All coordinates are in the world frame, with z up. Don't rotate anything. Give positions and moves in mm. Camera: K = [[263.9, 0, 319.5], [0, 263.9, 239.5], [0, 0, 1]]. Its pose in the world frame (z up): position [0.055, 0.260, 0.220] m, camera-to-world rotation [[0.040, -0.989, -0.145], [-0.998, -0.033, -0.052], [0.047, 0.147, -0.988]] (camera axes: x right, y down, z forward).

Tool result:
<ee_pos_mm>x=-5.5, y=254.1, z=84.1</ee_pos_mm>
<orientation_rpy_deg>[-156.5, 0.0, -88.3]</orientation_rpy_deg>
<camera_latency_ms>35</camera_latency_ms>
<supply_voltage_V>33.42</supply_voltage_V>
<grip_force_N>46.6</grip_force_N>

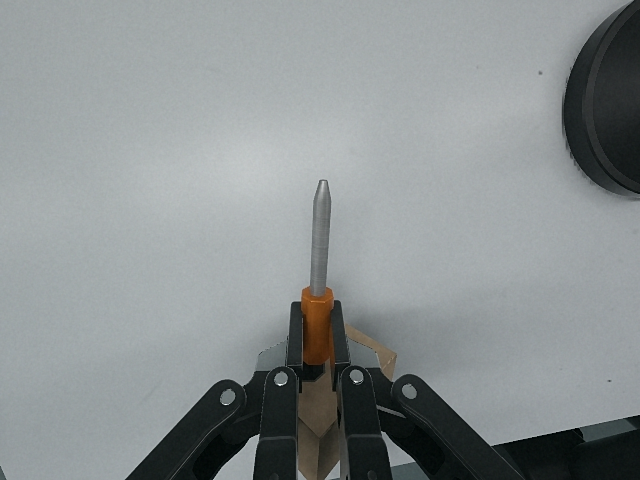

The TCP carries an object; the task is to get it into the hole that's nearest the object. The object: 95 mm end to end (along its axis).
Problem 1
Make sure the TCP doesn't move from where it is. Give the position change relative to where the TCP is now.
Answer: x=0.0, y=0.0, z=0.0
